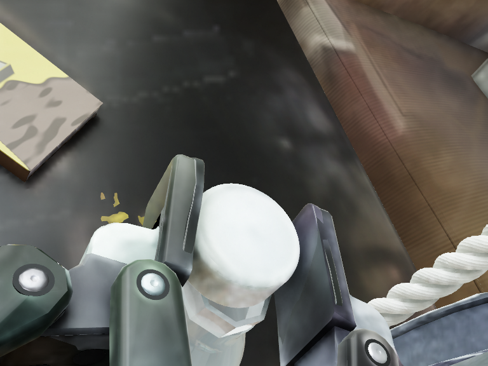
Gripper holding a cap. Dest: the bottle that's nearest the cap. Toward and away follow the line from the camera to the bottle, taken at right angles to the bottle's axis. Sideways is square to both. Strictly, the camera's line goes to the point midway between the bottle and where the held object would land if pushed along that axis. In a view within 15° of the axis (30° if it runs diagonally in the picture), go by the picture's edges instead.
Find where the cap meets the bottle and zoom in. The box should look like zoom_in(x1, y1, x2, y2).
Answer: zoom_in(90, 130, 320, 360)
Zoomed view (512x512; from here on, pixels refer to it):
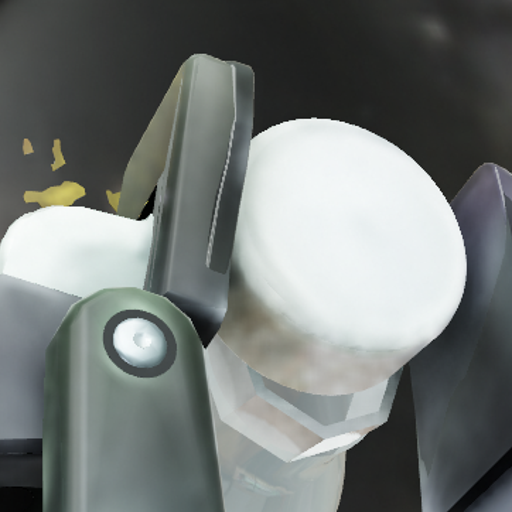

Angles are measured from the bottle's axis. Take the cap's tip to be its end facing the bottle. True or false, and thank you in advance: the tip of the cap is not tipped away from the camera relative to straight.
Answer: False

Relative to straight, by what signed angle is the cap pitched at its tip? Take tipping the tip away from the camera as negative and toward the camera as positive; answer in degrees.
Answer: -5°

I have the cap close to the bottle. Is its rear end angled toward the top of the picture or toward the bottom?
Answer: Top

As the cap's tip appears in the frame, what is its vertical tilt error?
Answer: Tip tilted down

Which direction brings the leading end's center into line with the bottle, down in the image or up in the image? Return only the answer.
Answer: Down

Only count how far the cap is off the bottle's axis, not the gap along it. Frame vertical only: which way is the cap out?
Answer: Toward the top
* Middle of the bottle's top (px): (321, 337)
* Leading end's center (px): (308, 275)
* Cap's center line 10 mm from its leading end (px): (346, 232)
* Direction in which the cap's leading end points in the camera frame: [-0.43, 0.57, 0.70]
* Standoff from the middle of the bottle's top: 3.8 mm
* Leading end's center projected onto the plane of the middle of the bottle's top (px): (291, 288)
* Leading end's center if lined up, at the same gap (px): (339, 324)
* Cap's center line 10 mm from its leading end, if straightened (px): (357, 236)
